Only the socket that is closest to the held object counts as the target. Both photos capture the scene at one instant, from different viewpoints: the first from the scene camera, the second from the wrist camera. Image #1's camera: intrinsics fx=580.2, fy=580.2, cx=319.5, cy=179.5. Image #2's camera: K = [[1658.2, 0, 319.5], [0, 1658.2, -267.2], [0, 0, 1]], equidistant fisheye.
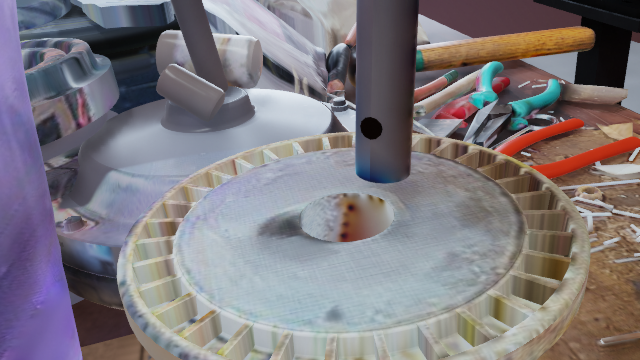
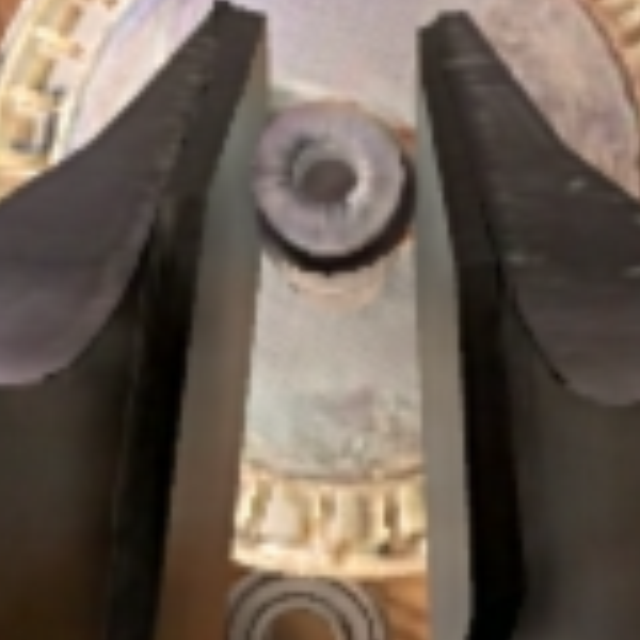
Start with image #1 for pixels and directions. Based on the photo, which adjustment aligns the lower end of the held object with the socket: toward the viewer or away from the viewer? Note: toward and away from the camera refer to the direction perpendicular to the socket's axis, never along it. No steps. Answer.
Away

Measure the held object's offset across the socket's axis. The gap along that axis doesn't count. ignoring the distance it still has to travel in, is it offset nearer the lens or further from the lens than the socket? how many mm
nearer the lens, 10.2 mm

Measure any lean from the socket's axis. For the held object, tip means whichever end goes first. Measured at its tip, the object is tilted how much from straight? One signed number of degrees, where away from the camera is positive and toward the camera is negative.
-3°

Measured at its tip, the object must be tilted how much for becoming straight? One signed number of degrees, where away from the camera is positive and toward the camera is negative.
+3°

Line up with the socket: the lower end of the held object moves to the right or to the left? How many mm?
10.4 mm left

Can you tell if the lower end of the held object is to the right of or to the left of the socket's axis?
Right

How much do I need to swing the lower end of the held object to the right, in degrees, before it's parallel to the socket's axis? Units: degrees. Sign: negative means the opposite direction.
4
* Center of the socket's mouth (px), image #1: [346, 215]
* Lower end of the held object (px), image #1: [382, 172]
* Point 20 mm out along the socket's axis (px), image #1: [341, 151]
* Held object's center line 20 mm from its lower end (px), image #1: [384, 96]
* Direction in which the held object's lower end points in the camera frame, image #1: [0.02, 0.91, 0.41]
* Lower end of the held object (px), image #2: [338, 266]
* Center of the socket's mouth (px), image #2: [348, 184]
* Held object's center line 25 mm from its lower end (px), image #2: [337, 254]
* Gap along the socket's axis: 18.0 mm
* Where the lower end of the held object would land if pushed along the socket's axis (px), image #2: [348, 274]
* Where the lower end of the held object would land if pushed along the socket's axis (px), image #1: [385, 233]

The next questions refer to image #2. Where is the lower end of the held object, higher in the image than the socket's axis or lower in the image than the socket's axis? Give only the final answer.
Lower

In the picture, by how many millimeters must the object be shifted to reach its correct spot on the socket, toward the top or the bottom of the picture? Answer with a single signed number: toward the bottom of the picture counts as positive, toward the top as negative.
-14.6 mm
